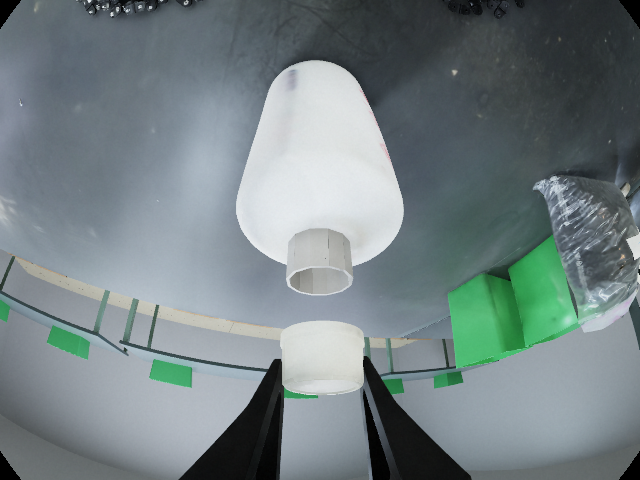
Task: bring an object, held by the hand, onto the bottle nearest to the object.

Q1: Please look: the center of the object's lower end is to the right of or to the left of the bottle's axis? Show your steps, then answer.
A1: Leading end at (322, 337), bottle at (319, 282)
Gap along the axis ≈ 23.8 mm
Pushed straight on, it lands at (321, 292)
Its miss has a component of 1.6 px right
Scale that way ≈ 2.0 px/mm
Offset = 1.6 / 2.0 = 0.8 mm
Answer: right
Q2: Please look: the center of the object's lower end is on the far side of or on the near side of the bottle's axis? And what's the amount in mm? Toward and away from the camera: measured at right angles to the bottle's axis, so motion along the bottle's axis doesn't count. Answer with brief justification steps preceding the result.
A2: Leading end at (322, 337), bottle at (319, 282)
Gap along the axis ≈ 23.8 mm
Pushed straight on, it lands at (321, 292)
Its miss has a component of 10.7 px to the far side
Scale that way ≈ 0.84 px/mm
Offset = 10.7 / 0.84 = 12.7 mm
Answer: far side, 12.7 mm
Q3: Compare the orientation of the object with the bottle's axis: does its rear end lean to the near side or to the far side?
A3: near side
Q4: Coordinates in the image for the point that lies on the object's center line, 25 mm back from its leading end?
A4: (323, 386)
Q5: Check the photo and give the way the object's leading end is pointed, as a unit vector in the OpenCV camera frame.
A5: [-0.02, -0.71, 0.71]
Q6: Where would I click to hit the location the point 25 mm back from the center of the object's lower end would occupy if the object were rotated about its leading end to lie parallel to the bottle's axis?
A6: (323, 387)
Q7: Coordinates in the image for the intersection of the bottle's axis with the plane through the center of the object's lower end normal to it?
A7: (320, 330)
